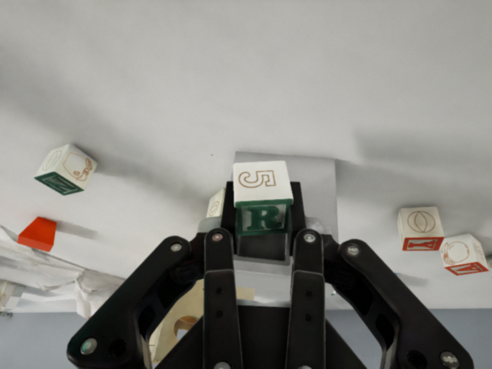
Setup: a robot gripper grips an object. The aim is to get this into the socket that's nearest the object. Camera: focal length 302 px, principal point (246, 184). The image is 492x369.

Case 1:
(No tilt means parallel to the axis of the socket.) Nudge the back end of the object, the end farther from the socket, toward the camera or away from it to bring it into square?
Toward the camera

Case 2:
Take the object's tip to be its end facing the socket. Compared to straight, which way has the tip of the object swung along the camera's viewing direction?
Toward the camera

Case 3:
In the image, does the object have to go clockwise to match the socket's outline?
Yes.

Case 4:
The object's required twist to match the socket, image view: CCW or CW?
CW

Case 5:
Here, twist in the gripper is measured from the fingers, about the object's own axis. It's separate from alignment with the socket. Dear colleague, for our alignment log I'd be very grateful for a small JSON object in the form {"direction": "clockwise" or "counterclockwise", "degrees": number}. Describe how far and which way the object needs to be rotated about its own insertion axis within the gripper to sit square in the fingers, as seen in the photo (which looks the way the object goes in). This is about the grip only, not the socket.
{"direction": "clockwise", "degrees": 5}

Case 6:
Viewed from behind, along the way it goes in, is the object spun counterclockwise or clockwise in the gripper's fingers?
counterclockwise

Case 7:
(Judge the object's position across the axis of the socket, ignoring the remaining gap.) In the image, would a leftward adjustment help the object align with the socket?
No

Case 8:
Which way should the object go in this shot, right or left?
It should go right.

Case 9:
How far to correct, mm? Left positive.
-1.5 mm

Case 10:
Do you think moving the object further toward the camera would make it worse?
No

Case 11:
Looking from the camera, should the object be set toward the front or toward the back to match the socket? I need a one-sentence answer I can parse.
It should be set toward the front.

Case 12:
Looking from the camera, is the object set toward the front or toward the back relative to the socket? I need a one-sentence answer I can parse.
It is set toward the back.
